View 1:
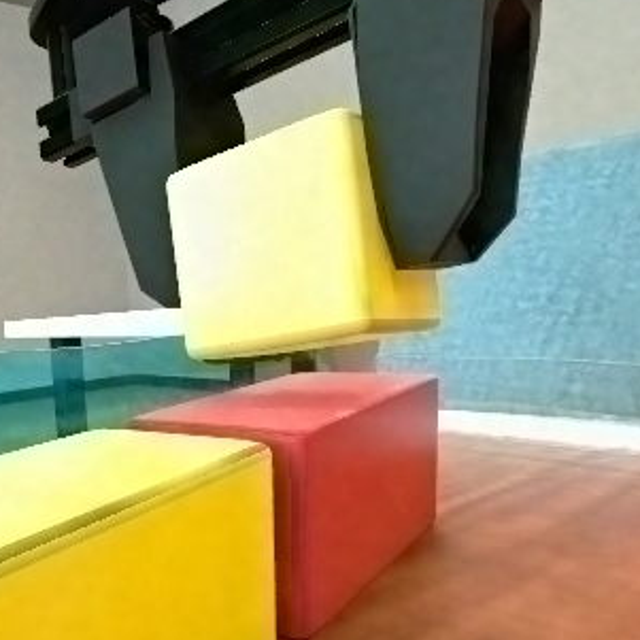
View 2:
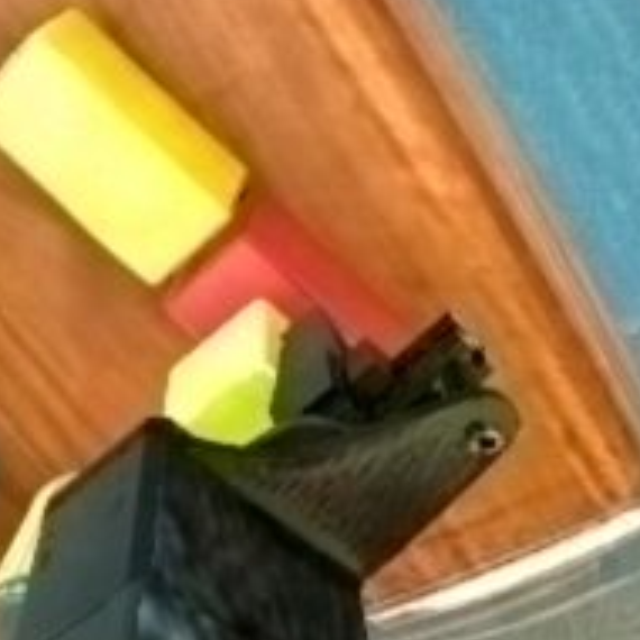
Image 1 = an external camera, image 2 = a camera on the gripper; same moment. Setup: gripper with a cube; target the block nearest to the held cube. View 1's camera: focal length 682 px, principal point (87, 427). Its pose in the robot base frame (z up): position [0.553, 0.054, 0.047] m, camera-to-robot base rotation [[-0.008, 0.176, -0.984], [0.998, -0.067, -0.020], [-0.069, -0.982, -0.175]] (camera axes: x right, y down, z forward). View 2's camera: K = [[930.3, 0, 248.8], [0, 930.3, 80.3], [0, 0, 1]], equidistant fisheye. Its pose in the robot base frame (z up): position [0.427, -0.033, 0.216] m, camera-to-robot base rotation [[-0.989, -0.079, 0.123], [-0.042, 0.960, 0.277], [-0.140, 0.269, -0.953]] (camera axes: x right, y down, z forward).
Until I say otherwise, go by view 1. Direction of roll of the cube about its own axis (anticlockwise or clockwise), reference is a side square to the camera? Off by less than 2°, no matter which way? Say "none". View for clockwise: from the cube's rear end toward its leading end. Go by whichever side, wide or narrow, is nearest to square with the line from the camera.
clockwise

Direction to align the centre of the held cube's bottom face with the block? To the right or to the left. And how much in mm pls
2.5 mm left

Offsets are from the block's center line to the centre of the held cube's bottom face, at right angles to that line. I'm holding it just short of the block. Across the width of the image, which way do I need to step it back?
To the left.

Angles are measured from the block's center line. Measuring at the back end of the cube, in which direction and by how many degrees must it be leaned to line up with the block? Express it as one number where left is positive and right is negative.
-5°

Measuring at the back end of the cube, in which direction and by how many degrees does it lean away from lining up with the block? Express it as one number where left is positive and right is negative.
+5°

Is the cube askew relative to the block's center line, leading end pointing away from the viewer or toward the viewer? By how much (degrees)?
6° toward

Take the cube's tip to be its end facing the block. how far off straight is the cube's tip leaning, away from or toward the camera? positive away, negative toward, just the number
-6°

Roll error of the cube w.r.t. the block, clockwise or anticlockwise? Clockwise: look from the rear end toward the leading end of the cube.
clockwise

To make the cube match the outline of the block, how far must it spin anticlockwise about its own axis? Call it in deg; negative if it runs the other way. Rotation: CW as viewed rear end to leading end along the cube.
3

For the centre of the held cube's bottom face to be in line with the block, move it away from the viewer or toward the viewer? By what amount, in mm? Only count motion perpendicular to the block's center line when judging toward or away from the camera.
7.1 mm away

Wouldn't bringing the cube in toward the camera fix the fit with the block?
No

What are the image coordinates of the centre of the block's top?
(298, 393)

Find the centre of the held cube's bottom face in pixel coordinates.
(314, 345)

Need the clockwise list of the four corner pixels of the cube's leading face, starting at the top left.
(182, 362), (370, 332), (446, 329), (276, 354)

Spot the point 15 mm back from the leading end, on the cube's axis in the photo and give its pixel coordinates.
(303, 250)

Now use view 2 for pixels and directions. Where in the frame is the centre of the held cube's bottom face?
(257, 373)

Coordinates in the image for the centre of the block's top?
(294, 355)

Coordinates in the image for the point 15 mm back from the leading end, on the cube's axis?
(257, 408)

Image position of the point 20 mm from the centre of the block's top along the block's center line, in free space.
(285, 404)

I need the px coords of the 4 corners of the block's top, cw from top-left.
(157, 307), (242, 231), (428, 399), (340, 462)

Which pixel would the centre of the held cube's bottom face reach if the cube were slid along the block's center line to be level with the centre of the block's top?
(262, 353)

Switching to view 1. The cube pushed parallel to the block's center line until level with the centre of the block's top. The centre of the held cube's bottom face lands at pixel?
(314, 399)

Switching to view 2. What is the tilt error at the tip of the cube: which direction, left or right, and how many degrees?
Left, 7°

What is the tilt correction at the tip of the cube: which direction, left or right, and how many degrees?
Right, 7°
